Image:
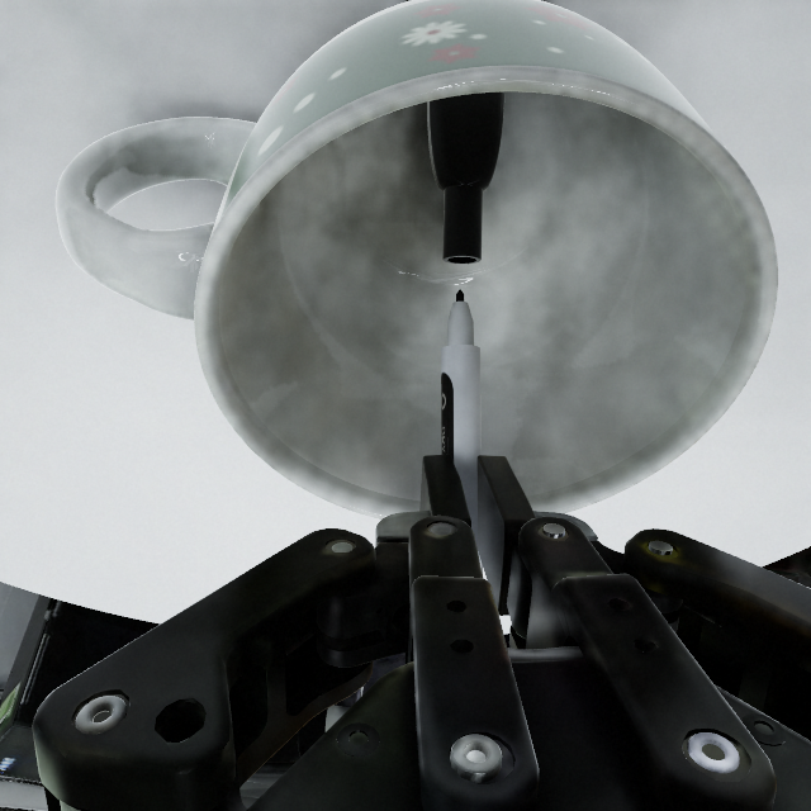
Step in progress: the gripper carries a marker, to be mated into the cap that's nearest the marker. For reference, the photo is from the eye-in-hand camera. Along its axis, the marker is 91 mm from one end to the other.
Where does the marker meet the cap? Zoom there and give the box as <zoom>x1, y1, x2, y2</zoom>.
<zoom>380, 210, 550, 380</zoom>
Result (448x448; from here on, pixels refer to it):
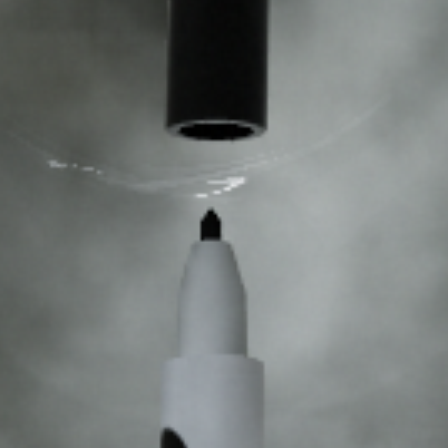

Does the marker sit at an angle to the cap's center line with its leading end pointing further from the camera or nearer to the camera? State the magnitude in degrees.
7° further

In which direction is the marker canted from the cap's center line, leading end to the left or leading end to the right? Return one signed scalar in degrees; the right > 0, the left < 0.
-2

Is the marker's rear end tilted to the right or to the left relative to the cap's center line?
Right

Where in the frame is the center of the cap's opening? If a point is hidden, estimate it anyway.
(215, 131)

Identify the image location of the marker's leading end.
(210, 206)

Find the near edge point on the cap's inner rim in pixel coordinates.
(216, 122)

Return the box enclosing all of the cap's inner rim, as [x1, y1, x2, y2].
[178, 122, 253, 140]

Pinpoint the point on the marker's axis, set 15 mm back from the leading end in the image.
(212, 355)

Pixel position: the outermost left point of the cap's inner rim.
(178, 131)

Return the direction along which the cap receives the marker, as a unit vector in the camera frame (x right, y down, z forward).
[0.02, -1.00, 0.02]

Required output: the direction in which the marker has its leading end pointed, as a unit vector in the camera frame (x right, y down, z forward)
[0.00, -0.99, 0.14]

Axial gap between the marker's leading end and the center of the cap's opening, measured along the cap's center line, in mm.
7.7 mm

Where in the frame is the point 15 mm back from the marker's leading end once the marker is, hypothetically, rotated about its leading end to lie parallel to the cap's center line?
(207, 358)

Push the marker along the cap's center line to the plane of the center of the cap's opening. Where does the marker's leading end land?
(212, 127)

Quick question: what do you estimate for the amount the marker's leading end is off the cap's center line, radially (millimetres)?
1.7
